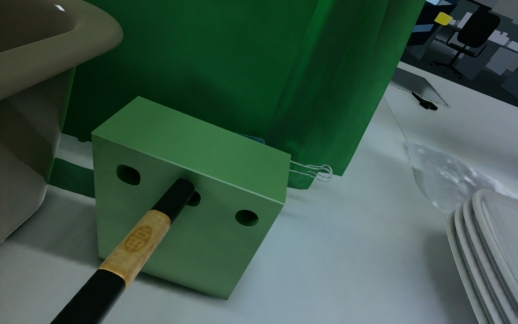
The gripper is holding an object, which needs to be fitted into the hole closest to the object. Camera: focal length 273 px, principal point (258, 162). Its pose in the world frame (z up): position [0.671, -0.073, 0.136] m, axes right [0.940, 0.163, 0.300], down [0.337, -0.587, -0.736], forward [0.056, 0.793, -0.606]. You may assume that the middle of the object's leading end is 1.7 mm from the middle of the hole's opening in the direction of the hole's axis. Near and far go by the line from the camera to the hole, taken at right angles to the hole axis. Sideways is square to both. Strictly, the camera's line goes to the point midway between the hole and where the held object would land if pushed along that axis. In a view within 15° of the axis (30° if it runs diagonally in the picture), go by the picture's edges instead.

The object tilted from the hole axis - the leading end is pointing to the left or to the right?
right

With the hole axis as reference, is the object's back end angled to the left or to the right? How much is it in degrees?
5.6° left

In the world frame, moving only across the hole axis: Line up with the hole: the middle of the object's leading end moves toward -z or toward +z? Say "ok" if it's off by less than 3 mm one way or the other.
-z

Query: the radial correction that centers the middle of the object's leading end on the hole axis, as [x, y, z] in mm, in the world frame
[1.4, 0.0, -6.3]

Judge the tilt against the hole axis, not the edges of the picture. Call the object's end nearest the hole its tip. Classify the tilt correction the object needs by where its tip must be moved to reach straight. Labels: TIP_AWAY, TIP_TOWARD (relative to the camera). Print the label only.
TIP_TOWARD

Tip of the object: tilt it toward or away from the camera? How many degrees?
Toward, 6.9°

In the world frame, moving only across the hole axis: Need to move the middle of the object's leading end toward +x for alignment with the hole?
yes

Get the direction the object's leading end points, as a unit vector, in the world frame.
[0.07, 0.99, -0.14]

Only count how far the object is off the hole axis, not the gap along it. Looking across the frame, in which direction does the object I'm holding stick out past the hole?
To the left.

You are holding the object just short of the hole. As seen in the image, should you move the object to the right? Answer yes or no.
Yes

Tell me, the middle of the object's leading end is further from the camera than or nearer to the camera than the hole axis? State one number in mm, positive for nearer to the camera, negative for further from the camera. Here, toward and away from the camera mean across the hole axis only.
6

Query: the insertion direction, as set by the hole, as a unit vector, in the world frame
[0.00, 1.00, 0.00]
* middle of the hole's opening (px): (188, 197)
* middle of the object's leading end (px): (185, 186)
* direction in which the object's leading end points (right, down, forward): [0.19, -0.46, 0.87]
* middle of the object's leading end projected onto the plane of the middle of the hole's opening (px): (187, 183)
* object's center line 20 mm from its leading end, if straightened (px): (157, 235)
